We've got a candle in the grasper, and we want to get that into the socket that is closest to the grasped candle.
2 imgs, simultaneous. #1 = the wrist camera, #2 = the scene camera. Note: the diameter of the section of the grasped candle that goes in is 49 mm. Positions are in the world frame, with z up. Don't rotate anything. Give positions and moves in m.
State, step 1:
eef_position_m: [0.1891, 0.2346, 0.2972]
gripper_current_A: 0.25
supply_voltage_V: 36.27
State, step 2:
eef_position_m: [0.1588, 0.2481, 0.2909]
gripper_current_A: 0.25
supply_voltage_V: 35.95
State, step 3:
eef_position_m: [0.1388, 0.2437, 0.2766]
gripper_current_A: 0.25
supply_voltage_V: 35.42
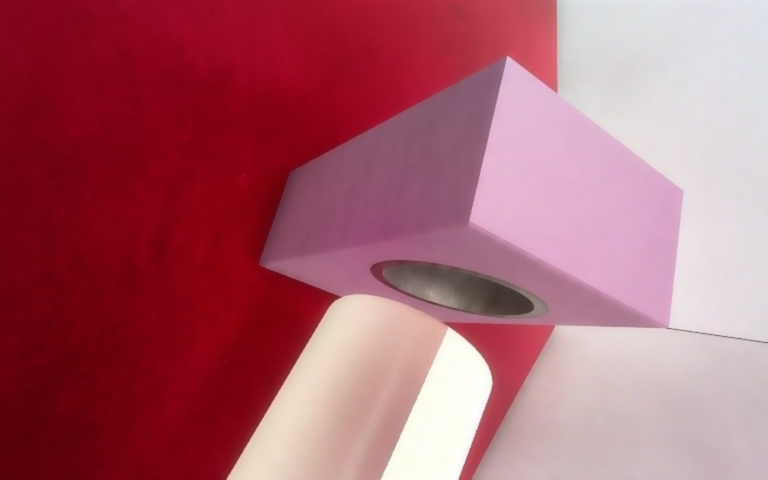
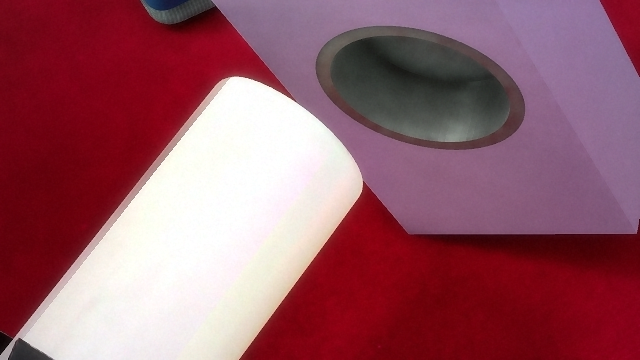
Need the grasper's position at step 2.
[0.1588, 0.2481, 0.2909]

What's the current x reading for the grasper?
0.1388 m

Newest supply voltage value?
35.42 V
